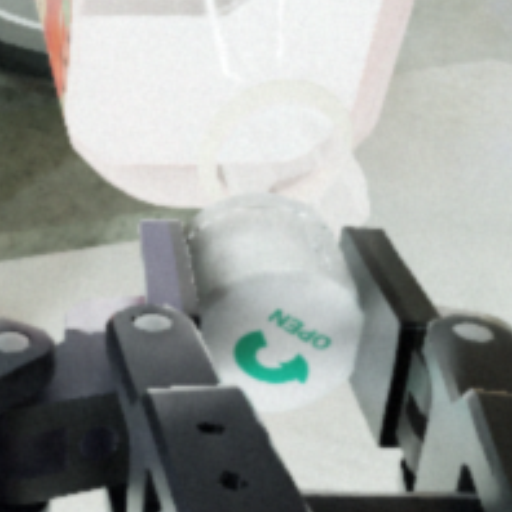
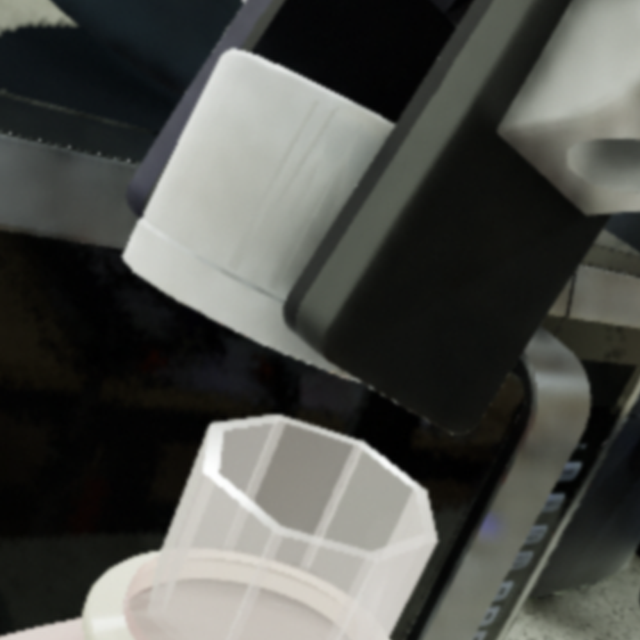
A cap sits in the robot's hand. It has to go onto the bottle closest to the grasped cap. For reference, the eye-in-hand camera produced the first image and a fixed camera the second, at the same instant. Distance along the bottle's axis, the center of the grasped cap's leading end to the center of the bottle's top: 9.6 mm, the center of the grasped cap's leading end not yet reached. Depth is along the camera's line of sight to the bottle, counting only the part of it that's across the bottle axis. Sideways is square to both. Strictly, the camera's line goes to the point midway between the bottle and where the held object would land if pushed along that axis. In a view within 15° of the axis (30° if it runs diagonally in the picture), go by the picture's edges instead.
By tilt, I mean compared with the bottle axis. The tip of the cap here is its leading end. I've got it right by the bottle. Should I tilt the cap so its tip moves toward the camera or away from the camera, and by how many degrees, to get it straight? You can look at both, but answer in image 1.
Tip toward the camera, 11°

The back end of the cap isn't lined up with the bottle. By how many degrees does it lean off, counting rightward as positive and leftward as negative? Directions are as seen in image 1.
-3°

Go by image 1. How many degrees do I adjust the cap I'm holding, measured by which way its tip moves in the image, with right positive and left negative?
-3°

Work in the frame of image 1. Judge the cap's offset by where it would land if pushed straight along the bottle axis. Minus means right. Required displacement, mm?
-12.8 mm

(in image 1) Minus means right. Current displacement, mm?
12.8 mm

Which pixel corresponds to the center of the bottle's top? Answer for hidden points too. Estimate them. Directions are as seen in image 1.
x=307, y=215

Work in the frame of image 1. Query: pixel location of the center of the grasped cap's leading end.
x=251, y=266

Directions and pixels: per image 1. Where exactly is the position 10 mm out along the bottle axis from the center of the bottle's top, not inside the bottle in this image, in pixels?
x=322, y=251

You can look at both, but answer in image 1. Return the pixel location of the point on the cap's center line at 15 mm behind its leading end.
x=262, y=316

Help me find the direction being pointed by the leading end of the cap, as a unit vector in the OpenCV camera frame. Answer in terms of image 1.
[-0.01, -0.53, 0.85]

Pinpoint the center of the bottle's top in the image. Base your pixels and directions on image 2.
x=324, y=482

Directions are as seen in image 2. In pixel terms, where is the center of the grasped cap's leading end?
x=276, y=332

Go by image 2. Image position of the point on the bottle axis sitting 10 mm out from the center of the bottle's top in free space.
x=362, y=397

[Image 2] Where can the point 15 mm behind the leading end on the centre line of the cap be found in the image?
x=339, y=197

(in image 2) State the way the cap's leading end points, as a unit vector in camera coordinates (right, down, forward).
[-0.46, 0.88, 0.16]

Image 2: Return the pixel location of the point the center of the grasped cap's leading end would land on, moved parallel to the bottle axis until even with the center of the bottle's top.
x=245, y=411

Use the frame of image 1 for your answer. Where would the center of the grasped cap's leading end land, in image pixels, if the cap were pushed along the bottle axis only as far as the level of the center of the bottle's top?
x=239, y=232

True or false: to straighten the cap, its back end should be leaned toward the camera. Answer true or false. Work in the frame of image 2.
true

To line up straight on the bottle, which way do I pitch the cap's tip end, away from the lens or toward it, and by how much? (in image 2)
Away from the lens, 12°

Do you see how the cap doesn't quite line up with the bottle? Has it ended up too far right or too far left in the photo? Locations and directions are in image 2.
It's ended up too far left.

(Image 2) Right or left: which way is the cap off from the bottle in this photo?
It's off to the left.
